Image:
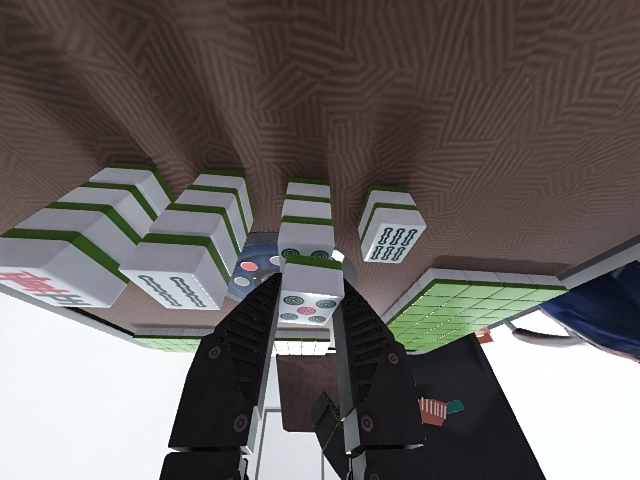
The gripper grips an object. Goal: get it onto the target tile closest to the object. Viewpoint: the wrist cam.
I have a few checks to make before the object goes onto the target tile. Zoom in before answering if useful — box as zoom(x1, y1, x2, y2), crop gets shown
zoom(250, 210, 380, 340)
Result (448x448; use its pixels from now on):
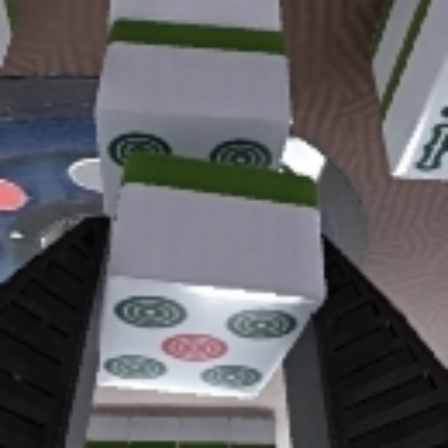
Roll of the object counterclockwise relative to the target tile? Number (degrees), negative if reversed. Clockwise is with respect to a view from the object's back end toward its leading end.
-7
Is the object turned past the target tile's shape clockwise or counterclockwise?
clockwise
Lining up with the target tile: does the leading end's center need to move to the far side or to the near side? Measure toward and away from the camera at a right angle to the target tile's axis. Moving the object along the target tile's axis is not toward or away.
near side
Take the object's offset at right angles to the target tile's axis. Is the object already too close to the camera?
No
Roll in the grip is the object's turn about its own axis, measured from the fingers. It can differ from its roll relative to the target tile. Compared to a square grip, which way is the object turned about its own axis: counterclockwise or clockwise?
clockwise
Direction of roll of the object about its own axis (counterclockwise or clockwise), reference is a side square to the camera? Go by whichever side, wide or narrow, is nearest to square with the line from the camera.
clockwise
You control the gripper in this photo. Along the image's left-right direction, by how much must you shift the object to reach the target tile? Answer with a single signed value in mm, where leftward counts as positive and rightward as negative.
+3.2 mm
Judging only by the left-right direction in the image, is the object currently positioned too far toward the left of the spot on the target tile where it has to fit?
No
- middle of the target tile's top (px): [188, 193]
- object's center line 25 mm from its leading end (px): [194, 347]
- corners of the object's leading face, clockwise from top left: [127, 144], [319, 172], [256, 292], [107, 275]
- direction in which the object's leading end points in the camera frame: [0.01, -0.73, 0.68]
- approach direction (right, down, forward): [0.00, -0.74, 0.67]
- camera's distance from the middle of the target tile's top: 13.5 cm
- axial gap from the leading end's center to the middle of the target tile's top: 4.1 mm
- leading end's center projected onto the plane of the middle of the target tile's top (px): [202, 213]
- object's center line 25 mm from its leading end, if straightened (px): [196, 348]
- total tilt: 1 degree
